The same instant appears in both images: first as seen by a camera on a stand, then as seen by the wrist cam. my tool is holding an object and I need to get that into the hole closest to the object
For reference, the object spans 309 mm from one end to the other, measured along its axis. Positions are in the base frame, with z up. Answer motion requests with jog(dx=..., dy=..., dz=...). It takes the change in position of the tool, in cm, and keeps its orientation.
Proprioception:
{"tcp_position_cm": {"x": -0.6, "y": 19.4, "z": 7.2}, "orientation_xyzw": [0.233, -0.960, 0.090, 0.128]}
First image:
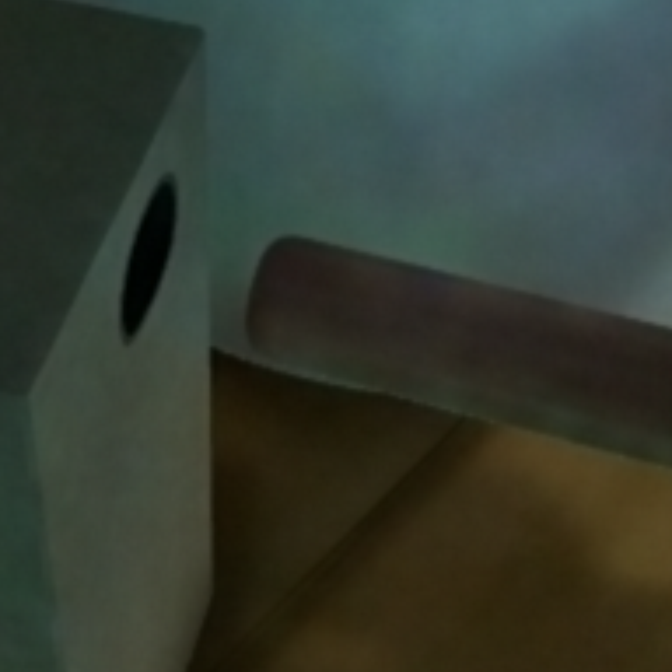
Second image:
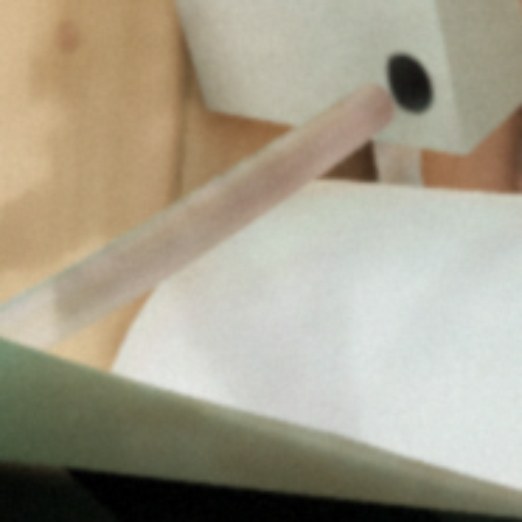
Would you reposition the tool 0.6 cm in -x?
jog(dx=-0.6, dy=0.0, dz=0.0)
